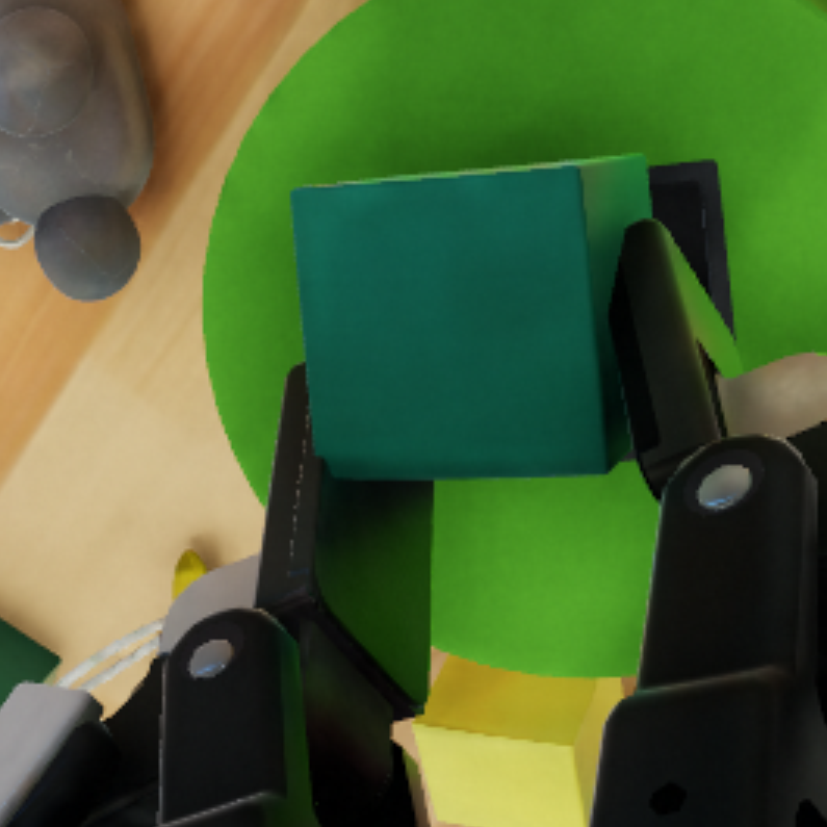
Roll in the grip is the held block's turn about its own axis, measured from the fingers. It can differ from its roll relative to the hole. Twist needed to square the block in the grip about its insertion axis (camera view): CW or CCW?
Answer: CCW
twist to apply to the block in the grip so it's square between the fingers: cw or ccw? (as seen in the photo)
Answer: ccw
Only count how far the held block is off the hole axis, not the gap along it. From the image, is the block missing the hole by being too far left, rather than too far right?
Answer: Yes
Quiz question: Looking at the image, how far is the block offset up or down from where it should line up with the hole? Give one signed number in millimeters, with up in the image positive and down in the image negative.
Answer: +4.3 mm
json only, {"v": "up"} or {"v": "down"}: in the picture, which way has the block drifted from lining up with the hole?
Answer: {"v": "up"}
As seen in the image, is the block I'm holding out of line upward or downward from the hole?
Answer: upward
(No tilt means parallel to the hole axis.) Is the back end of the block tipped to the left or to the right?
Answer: left
